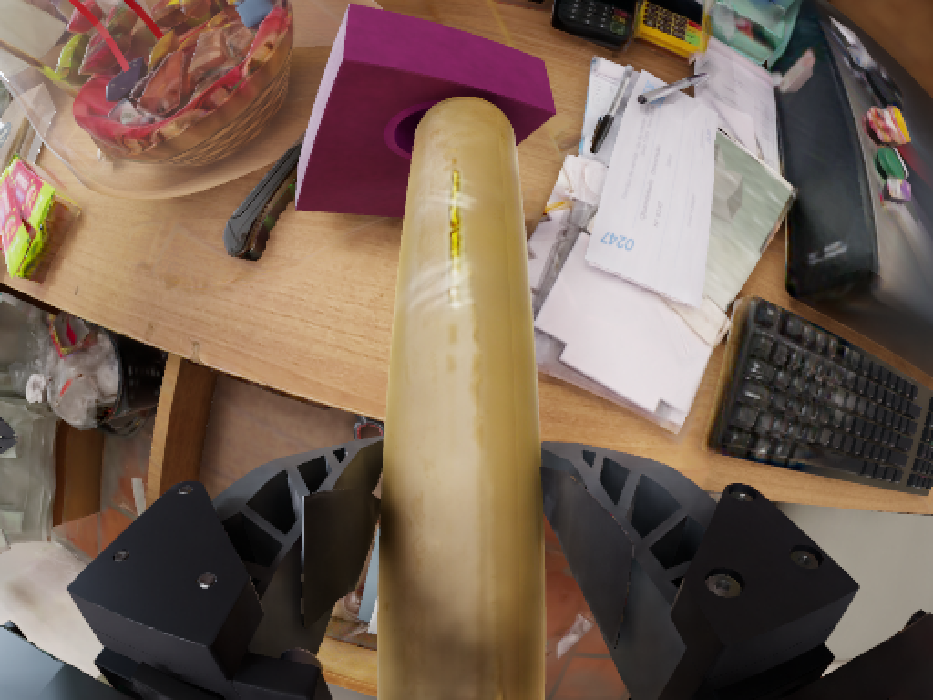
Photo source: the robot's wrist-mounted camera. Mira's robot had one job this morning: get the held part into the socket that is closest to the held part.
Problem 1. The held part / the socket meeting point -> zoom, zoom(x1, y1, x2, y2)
zoom(240, 0, 820, 580)
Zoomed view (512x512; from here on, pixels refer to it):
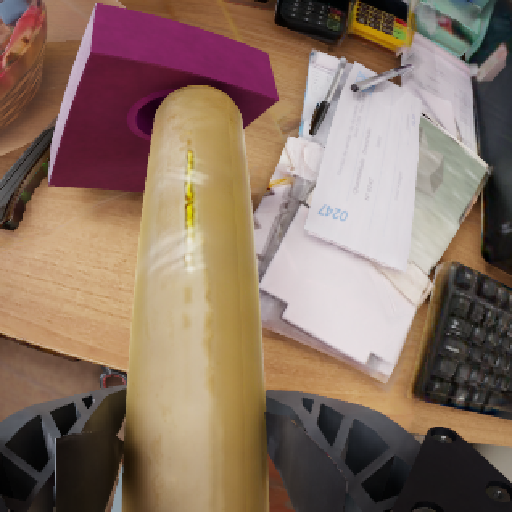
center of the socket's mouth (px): [177, 118]
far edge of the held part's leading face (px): [198, 147]
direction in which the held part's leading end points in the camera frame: [0.00, -0.92, 0.40]
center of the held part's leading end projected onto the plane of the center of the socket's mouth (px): [196, 104]
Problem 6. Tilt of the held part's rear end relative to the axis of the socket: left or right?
left
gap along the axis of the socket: 9.0 mm
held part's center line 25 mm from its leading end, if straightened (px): [202, 160]
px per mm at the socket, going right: 1.9
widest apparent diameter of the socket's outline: 84 px
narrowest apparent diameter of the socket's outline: 45 px
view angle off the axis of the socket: 56 deg
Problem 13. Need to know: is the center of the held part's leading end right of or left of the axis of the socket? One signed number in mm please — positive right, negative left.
10.6
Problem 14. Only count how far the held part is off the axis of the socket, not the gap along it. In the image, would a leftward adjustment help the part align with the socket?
Yes
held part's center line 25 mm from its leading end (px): [197, 150]
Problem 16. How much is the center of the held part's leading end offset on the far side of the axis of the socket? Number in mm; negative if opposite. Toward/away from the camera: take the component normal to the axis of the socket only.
-12.3
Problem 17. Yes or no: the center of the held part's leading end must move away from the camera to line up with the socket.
yes
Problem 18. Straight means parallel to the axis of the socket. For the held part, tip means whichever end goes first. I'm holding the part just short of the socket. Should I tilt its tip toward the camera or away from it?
Toward the camera.
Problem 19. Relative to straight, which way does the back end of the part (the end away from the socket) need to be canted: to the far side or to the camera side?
Far side
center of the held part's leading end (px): [198, 118]
